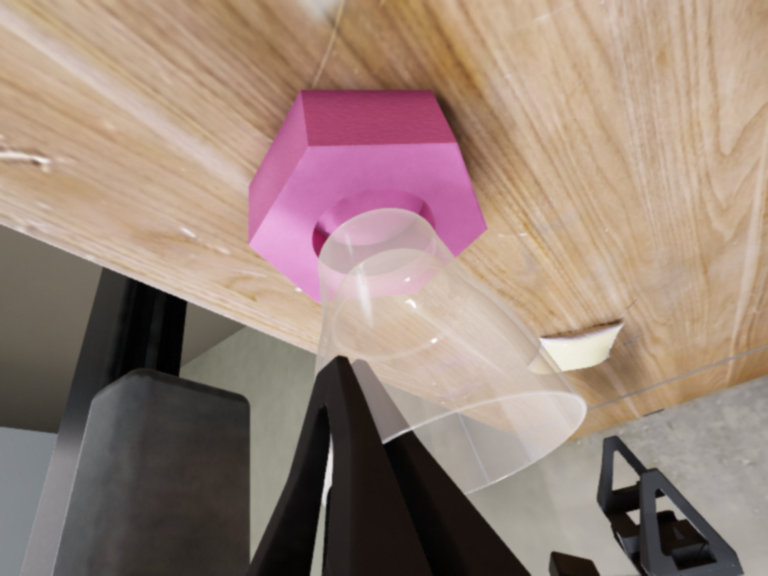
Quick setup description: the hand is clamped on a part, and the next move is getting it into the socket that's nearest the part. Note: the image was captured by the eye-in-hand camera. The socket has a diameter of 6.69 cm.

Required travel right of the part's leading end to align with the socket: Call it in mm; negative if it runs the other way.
1
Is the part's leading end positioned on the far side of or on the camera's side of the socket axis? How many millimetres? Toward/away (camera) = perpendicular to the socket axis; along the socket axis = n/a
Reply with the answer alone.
Camera's side, 6 mm
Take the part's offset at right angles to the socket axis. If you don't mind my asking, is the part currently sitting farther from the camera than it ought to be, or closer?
closer
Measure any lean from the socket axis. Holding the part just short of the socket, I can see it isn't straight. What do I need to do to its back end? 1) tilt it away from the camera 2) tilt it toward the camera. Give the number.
1
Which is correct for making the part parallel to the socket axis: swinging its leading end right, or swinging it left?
Right
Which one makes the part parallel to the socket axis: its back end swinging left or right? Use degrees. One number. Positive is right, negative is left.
-5.6
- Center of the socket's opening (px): (374, 237)
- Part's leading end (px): (377, 254)
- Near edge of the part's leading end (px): (365, 209)
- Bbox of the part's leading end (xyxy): [319, 206, 432, 294]
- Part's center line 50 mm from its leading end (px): (407, 333)
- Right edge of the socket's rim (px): (435, 222)
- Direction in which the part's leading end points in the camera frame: [-0.27, -0.72, 0.64]
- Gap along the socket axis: 17 mm
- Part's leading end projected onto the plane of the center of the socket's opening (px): (371, 230)
